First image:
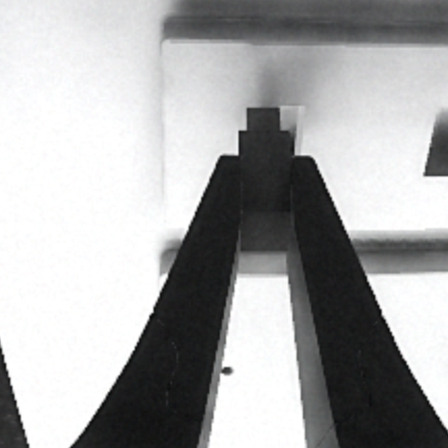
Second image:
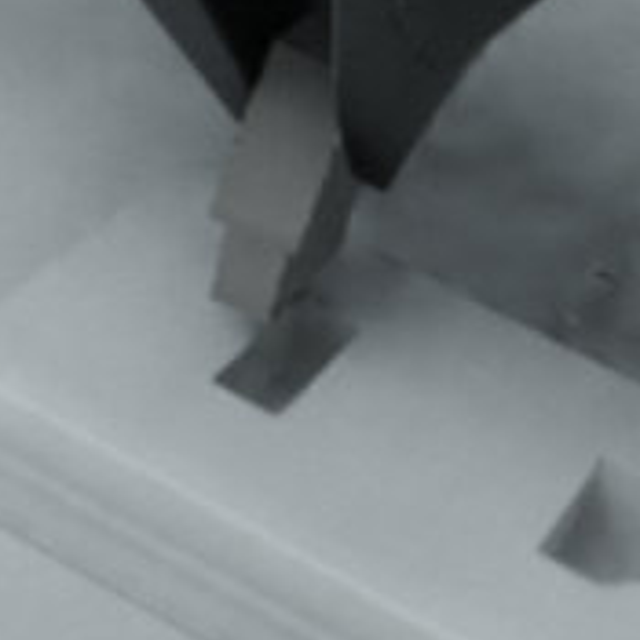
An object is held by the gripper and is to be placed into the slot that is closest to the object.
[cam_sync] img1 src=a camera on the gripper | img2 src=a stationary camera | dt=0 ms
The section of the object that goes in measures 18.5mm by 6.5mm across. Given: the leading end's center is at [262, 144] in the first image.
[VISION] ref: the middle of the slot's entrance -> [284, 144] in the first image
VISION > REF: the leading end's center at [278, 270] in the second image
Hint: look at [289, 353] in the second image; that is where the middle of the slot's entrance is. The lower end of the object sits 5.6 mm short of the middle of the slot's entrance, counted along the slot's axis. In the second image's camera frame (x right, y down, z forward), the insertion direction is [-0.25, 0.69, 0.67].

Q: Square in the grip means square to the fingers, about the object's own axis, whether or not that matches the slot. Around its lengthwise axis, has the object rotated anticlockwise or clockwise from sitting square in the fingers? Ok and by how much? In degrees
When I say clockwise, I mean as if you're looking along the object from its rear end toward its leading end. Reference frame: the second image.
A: Anticlockwise, 2°

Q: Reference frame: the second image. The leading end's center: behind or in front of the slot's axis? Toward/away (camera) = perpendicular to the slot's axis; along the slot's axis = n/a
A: Behind

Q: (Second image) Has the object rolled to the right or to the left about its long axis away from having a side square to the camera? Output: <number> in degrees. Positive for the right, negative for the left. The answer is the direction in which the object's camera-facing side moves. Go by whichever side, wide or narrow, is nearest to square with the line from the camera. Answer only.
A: -17

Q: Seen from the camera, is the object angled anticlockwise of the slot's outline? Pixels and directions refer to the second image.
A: Yes

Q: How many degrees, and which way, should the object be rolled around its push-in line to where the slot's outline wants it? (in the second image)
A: 3° clockwise.

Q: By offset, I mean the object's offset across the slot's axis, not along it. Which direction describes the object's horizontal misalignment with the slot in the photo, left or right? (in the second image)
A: Left

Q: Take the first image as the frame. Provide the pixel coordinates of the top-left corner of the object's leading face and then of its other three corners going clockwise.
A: [246, 107], [279, 107], [277, 179], [246, 180]

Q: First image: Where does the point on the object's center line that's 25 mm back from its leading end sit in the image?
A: [265, 229]

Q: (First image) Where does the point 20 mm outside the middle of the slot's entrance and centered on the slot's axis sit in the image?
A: [290, 206]

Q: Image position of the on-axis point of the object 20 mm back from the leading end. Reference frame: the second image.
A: [324, 97]

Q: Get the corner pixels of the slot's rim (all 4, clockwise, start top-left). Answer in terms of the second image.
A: [210, 379], [301, 296], [364, 328], [277, 415]

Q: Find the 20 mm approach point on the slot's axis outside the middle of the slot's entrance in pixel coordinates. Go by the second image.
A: [341, 187]

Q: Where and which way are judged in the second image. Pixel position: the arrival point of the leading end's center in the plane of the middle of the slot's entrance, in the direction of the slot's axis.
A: [265, 314]

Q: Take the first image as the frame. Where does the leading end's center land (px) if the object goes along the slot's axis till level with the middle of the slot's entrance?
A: [261, 128]

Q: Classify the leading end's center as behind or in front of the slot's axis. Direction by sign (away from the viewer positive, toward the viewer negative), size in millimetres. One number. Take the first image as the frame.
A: -4
